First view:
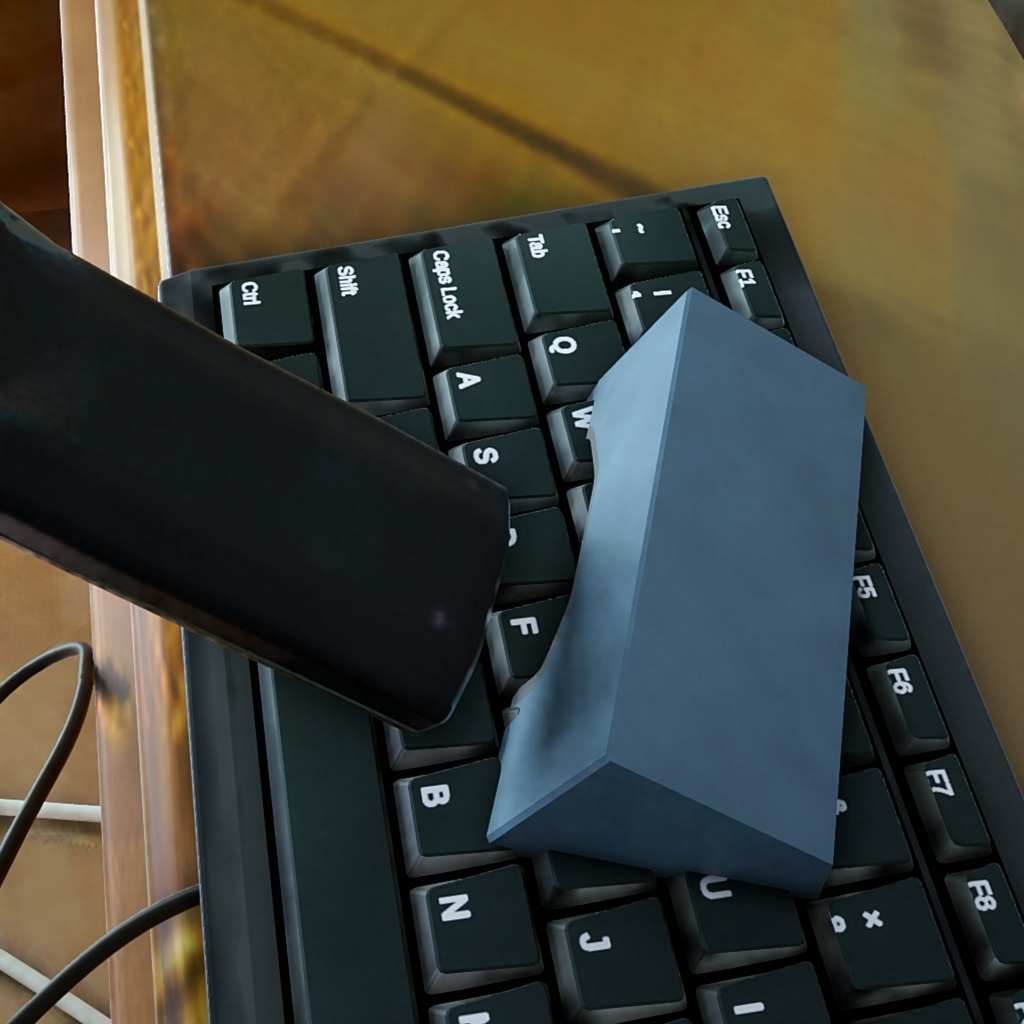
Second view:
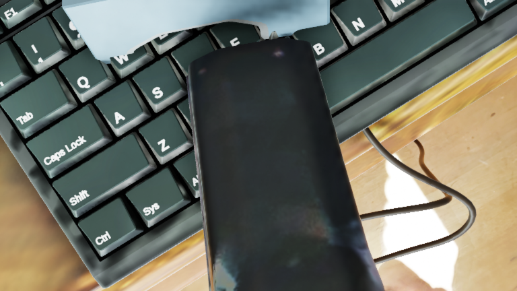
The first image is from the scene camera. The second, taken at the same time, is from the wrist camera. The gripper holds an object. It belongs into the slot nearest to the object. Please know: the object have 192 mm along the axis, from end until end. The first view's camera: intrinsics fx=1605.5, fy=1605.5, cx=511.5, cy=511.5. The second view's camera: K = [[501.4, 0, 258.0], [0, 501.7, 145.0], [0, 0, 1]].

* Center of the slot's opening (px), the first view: [558, 547]
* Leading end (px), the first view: [484, 602]
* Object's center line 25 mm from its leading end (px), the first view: [355, 532]
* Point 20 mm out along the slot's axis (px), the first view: [461, 498]
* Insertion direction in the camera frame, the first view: [0.85, 0.44, 0.28]
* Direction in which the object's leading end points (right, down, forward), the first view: [0.82, 0.47, 0.33]
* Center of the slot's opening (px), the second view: [193, 44]
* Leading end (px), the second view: [246, 52]
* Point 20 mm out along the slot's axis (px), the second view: [197, 83]
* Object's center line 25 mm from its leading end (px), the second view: [254, 102]
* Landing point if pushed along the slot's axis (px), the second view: [242, 27]
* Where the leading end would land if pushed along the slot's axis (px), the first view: [549, 634]
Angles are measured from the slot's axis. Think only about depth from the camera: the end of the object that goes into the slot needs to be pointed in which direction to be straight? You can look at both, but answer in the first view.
Toward the camera
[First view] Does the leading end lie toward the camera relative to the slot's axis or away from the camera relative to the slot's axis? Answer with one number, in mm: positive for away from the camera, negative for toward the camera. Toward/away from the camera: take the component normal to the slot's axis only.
-16
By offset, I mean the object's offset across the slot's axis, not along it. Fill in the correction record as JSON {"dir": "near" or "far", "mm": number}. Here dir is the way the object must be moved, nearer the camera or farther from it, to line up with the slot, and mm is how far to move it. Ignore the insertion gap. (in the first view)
{"dir": "far", "mm": 16}
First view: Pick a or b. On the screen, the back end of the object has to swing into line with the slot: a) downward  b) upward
a
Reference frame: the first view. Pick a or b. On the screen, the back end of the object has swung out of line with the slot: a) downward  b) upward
b
